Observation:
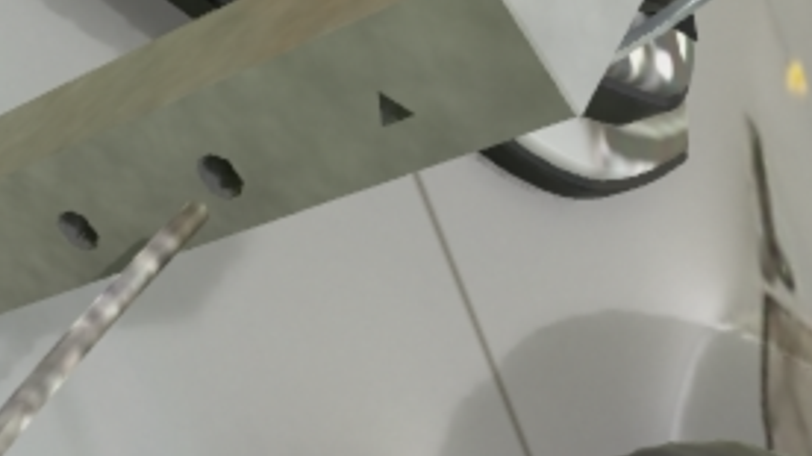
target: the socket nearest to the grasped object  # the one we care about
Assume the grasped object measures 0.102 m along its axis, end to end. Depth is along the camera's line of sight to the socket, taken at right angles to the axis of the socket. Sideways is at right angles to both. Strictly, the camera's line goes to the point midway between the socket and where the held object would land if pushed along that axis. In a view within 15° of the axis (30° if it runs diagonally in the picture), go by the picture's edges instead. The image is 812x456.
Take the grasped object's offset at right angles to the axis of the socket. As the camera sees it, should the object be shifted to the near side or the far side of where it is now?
the far side
